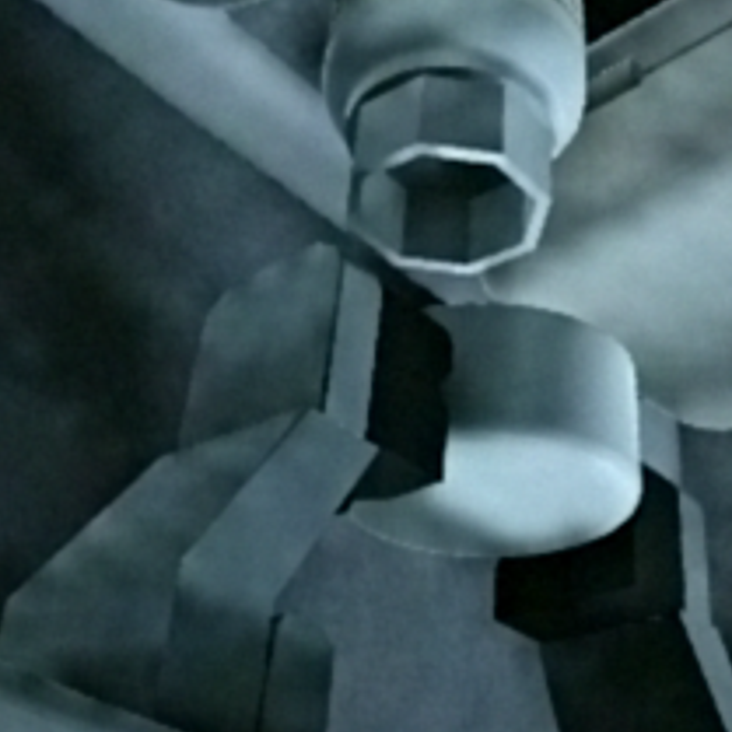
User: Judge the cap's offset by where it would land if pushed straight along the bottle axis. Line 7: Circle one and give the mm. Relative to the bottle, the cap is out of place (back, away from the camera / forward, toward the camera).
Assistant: Forward, toward the camera, 1.9 mm
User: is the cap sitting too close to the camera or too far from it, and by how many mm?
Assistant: too close to the camera, 1.9 mm
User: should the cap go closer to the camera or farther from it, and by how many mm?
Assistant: farther from the camera, 1.9 mm
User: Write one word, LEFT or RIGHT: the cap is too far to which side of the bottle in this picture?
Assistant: RIGHT
